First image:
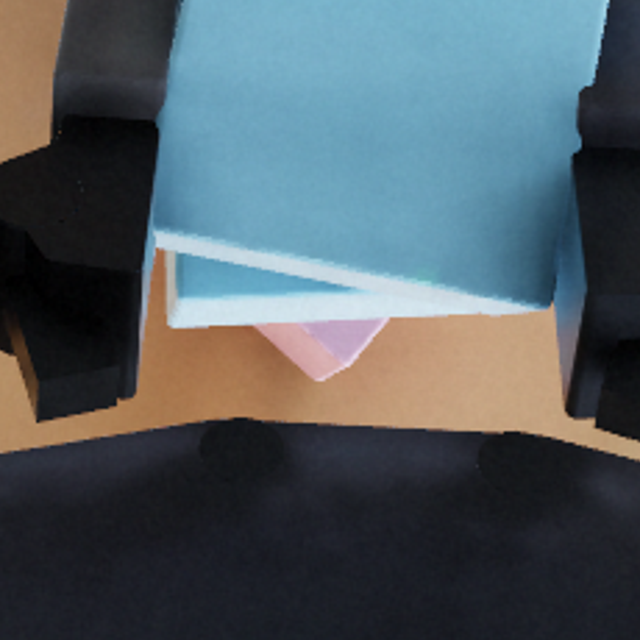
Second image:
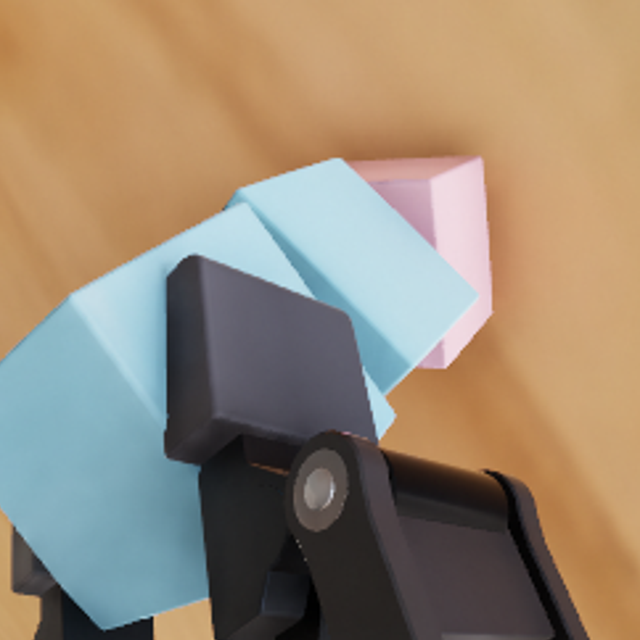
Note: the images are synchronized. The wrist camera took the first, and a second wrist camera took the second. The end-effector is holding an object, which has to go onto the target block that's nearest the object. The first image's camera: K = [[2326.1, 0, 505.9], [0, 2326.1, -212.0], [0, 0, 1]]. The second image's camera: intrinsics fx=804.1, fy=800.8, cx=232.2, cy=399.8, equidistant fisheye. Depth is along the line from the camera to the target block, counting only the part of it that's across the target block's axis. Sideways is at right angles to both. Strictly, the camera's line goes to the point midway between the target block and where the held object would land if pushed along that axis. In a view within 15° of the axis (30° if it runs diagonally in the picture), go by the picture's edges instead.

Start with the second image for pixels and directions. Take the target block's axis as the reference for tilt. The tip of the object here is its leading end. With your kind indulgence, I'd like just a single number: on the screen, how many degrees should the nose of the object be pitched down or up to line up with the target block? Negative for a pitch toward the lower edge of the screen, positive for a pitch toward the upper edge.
-4.1°
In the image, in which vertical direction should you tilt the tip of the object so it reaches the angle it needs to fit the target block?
Down
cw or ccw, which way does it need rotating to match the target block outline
ccw
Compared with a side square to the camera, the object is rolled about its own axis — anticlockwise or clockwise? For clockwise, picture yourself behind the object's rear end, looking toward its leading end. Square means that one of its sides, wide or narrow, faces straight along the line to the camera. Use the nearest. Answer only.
Clockwise
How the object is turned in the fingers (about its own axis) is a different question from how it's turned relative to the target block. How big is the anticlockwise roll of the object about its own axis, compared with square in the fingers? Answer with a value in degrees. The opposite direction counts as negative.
-8.0
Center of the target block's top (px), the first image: (351, 114)
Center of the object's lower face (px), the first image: (359, 101)
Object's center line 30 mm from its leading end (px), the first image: (386, 59)
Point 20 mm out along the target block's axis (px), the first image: (379, 73)
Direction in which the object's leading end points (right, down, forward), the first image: [-0.13, 0.23, 0.96]
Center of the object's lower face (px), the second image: (237, 362)
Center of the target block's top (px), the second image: (256, 352)
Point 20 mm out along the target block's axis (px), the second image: (165, 414)
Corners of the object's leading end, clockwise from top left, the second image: (100, 318), (246, 197), (399, 415), (229, 495)
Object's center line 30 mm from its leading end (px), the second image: (83, 492)
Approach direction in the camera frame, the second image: [0.52, -0.38, 0.76]
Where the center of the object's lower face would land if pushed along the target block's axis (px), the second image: (255, 349)
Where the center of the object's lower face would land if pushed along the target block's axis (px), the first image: (353, 110)
